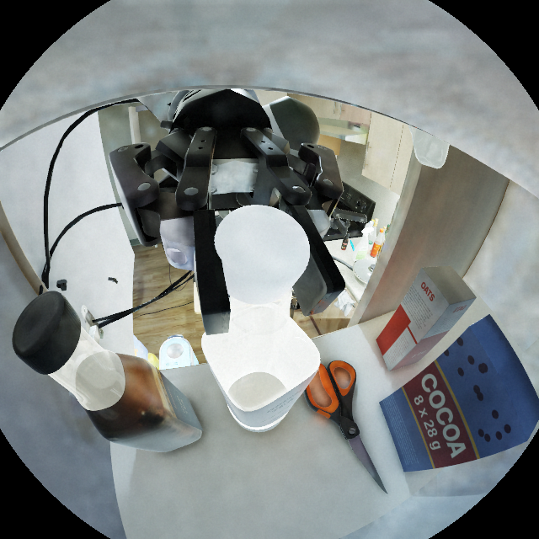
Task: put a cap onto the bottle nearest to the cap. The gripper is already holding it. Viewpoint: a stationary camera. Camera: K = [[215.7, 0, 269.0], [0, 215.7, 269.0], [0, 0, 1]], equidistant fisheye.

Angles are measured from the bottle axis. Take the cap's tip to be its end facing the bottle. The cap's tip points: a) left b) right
a

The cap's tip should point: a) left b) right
b

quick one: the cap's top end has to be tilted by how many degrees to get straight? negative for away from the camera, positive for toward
-21.1°

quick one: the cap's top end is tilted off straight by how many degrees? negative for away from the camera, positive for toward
+21.1°

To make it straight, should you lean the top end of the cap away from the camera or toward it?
away

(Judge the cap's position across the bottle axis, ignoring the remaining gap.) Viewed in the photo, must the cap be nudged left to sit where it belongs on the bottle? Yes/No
No

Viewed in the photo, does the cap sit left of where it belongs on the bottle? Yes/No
Yes

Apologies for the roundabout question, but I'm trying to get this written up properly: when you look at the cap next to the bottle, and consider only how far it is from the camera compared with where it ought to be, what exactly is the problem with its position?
It's too far from the camera

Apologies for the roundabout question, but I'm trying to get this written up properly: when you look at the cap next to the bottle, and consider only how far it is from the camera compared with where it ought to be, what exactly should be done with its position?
Move it closer to the camera
